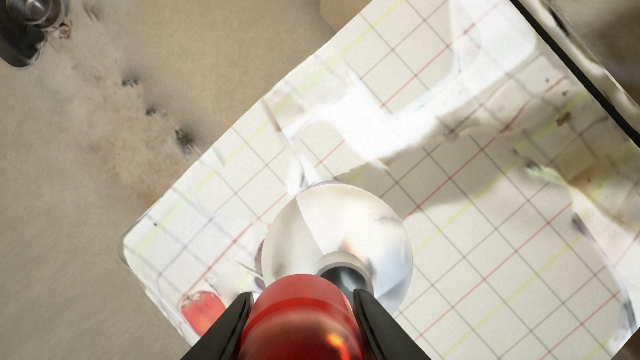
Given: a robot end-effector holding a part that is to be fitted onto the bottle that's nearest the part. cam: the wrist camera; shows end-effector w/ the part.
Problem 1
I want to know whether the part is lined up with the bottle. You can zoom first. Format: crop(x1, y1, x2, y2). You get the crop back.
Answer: crop(200, 100, 460, 360)
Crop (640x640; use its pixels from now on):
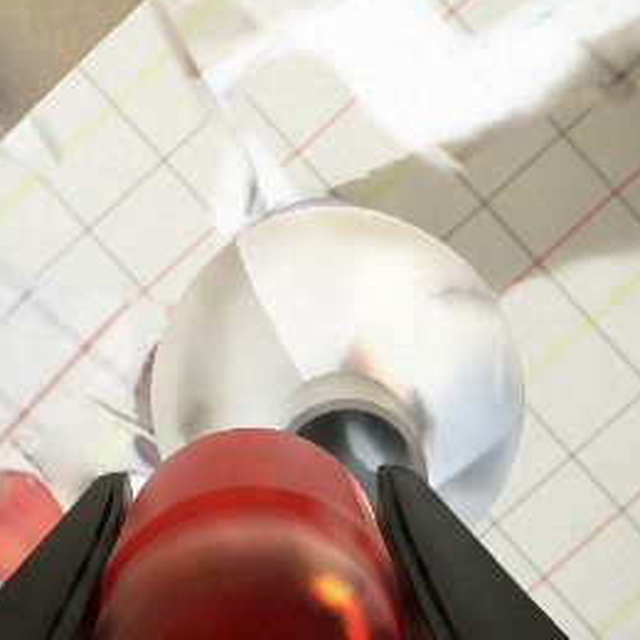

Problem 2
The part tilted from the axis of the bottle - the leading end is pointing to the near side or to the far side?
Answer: far side

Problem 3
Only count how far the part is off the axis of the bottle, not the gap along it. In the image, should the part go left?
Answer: No

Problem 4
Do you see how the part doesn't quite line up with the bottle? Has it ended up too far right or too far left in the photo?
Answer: It's ended up too far left.
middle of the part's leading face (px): [250, 550]
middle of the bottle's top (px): [348, 477]
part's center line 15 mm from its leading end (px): [249, 614]
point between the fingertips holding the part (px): [249, 521]
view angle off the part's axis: 22°
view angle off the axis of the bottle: 20°
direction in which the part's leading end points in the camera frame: [-0.05, 0.02, 1.00]
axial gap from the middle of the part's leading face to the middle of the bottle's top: 25 mm
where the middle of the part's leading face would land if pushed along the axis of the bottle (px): [262, 471]
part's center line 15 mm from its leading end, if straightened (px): [239, 622]
